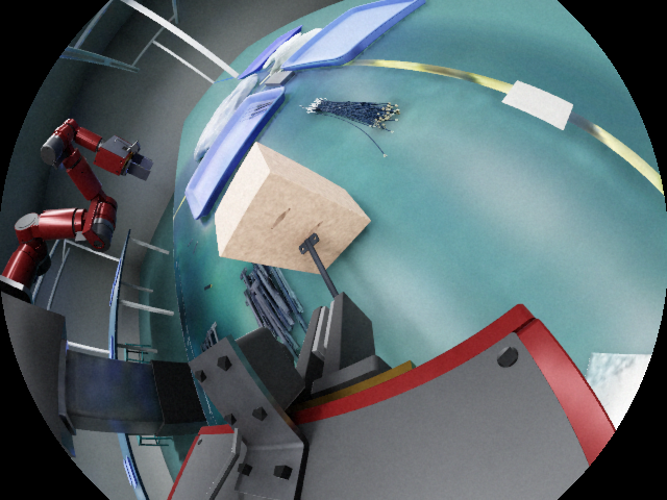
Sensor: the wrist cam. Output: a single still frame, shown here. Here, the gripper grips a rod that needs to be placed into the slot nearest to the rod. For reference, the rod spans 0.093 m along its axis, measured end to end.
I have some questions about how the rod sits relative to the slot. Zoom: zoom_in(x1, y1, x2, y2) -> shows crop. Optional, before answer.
zoom_in(250, 190, 360, 300)
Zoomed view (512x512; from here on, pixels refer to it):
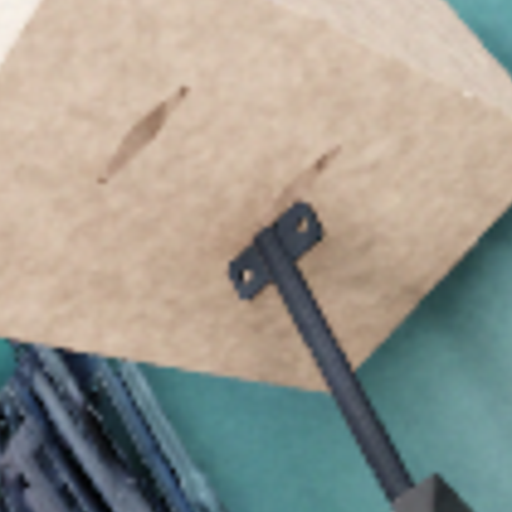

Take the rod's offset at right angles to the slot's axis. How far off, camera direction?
2.0 mm too far from the camera.

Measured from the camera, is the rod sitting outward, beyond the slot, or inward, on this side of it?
Outward

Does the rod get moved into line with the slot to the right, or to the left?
right

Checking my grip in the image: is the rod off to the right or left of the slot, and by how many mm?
Left, 8.1 mm

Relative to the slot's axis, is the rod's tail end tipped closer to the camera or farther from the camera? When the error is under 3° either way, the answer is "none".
Farther
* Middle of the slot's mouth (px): (297, 187)
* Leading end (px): (263, 232)
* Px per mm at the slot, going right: 6.4
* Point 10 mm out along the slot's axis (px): (322, 230)
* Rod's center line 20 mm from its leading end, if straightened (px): (312, 325)
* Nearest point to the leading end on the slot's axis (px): (305, 200)
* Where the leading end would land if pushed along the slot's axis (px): (256, 219)
